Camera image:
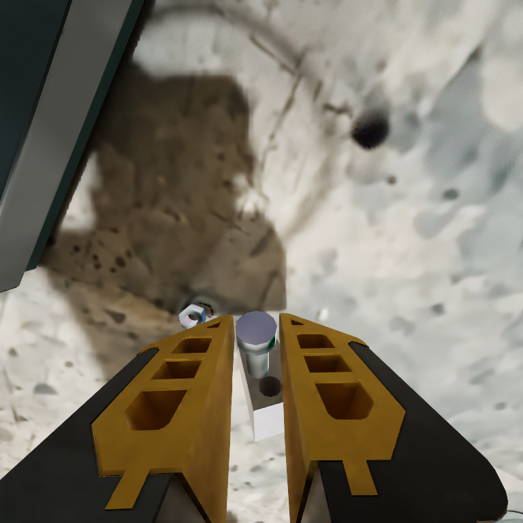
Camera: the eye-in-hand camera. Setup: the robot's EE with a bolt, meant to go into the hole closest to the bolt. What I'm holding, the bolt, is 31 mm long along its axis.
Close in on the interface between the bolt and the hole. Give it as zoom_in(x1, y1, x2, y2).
zoom_in(180, 250, 350, 420)
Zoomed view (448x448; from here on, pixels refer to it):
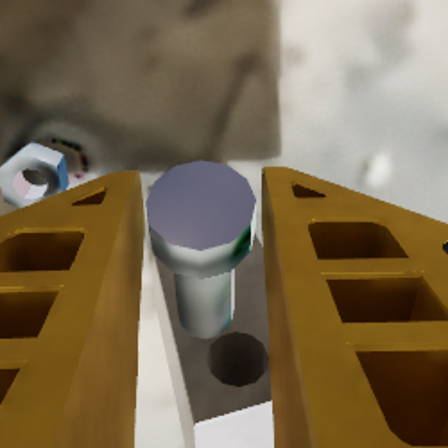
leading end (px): [205, 309]
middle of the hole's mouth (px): [237, 357]
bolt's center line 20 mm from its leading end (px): [202, 244]
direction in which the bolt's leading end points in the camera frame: [0.02, 0.85, 0.52]
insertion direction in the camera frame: [0.02, 0.97, 0.26]
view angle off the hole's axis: 42°
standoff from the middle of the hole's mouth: 14.0 mm
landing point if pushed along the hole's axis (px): [207, 367]
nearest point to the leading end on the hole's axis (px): [236, 301]
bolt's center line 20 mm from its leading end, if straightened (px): [202, 220]
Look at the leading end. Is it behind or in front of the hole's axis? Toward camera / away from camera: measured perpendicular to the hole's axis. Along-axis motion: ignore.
in front
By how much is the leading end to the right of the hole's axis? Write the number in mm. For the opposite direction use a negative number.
-6.1
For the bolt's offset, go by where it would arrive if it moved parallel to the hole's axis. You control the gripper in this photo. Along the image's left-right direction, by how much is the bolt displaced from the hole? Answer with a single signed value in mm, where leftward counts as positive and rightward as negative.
+6.1 mm
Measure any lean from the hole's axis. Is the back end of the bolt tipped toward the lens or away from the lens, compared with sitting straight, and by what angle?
Toward the lens, 16°
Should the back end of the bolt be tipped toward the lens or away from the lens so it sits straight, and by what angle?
Away from the lens, 16°
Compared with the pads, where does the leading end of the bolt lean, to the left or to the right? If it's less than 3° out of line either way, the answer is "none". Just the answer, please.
none
